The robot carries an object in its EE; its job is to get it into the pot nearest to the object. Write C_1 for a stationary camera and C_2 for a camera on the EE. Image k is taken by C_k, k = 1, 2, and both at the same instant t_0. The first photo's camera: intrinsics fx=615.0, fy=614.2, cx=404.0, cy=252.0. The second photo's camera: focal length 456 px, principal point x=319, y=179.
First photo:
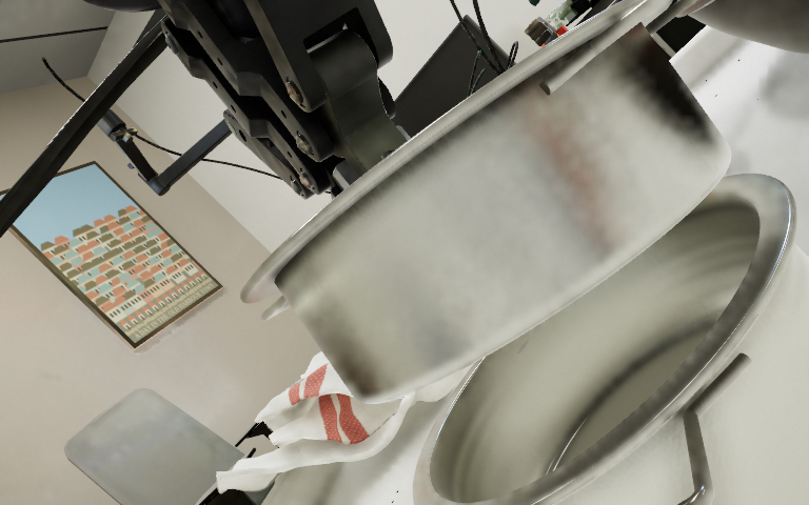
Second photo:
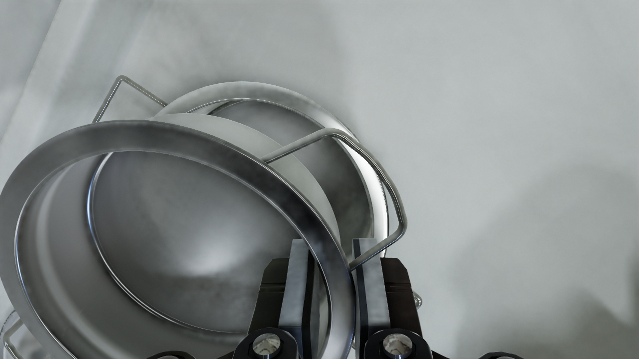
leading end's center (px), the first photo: x=533, y=280
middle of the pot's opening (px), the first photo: x=572, y=334
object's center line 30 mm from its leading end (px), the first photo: x=448, y=159
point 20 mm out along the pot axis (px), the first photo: x=506, y=269
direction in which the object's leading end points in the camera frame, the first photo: [0.57, 0.82, -0.02]
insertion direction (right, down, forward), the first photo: [0.71, 0.70, 0.04]
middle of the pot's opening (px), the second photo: x=248, y=224
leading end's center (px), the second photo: x=210, y=238
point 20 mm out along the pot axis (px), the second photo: x=228, y=246
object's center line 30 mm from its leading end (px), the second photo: x=169, y=300
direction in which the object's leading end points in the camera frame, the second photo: [0.14, -0.43, 0.89]
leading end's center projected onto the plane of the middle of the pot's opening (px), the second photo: x=227, y=221
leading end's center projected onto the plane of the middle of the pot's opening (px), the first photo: x=588, y=335
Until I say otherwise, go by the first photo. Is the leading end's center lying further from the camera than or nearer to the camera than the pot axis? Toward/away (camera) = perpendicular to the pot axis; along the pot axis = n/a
nearer
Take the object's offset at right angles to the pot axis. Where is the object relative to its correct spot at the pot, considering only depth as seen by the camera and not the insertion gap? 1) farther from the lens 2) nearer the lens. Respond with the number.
2
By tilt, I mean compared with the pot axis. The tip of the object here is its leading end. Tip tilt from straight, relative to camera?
4° toward the camera.
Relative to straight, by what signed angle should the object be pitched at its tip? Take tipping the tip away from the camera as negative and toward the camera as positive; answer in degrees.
-4°
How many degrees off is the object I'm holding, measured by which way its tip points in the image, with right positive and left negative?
-10°
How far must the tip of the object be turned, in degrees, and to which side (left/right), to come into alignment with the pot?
10 degrees, right
